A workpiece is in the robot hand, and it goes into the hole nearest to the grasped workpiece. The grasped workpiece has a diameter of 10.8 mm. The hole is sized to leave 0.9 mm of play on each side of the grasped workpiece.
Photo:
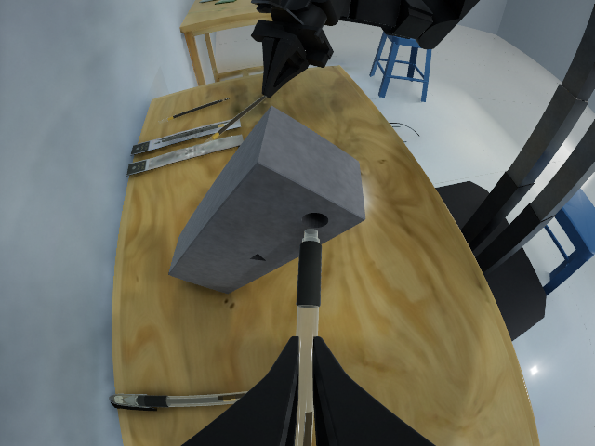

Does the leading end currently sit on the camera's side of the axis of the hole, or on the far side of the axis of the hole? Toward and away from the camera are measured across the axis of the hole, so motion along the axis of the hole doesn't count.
far side

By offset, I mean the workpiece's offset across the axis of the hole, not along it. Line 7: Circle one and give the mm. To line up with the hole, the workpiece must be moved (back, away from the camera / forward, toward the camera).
Forward, toward the camera, 7.4 mm

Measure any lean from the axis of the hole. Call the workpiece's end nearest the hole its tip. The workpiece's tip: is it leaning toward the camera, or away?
toward

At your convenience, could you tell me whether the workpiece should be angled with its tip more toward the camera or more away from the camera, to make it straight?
Away

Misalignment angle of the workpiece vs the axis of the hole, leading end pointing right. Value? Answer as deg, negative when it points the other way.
0
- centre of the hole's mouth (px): (315, 220)
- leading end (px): (311, 231)
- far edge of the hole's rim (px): (314, 227)
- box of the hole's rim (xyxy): [301, 212, 328, 227]
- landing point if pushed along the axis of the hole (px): (311, 228)
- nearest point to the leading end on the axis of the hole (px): (314, 223)
